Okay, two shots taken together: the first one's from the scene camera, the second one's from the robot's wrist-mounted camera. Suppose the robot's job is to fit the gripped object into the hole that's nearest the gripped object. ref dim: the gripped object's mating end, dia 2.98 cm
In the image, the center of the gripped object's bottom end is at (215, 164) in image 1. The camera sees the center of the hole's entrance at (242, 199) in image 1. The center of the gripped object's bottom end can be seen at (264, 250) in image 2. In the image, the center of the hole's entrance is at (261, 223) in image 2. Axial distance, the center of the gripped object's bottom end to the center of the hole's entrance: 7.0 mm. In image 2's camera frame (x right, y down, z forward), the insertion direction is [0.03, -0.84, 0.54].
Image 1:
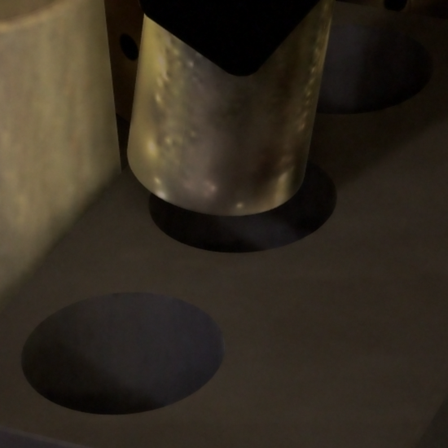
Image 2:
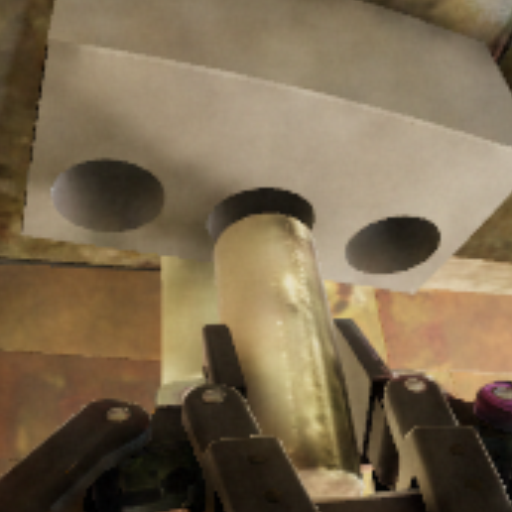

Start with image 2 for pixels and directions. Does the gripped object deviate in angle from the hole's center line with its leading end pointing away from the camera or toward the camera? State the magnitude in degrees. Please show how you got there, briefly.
Leading end at (264, 250)
50 mm back along its center line: (286, 394)
If it were straight, that would be at (278, 411)
The difference has a component of 13.6 px toward the camera
At about 1.51 px/mm, that's 13.6 / 1.51 = 9.0 mm
Its rear end leans asin(9.0 / 50) = 10° that way, so its leading end points away from the camera
Answer: away, 10 degrees
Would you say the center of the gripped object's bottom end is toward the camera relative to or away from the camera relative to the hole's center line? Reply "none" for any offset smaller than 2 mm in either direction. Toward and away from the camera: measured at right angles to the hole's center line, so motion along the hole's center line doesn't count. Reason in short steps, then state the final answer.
Image 2: leading end at (264, 250), hole at (261, 223)
Image 1: leading end at (215, 164), hole at (242, 199)
Let g be the gap along the axis, d the offset away from image 2's camera, and s the offset to the right in image 2
s ≈ -0.2 mm
In image 2 it looks 8.1 mm out along the axis: 0.79 g + 0.61 d = 8.1
In image 1 it looks -4.1 mm across the axis (right is positive): -1.0 d - 0.02 s = -4.1
Solving: g = 7.1 mm, d = 4.1 mm
Answer: away
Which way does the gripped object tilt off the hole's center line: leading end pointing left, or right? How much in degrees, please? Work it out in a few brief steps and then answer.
Leading end at (264, 250)
50 mm back along its center line: (286, 394)
If it were straight, that would be at (278, 411)
The difference has a component of 8.9 px right
At about 4.01 px/mm, that's 8.9 / 4.01 = 2.2 mm
Its rear end leans asin(2.2 / 50) = 3° that way, so its leading end points left
Answer: left, 3 degrees
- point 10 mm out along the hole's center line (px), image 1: (239, 148)
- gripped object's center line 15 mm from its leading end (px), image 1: (226, 89)
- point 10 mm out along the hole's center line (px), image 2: (264, 250)
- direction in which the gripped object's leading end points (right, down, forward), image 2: [0.03, -0.72, 0.69]
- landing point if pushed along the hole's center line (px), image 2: (261, 231)
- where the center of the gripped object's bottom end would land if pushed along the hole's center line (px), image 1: (218, 199)
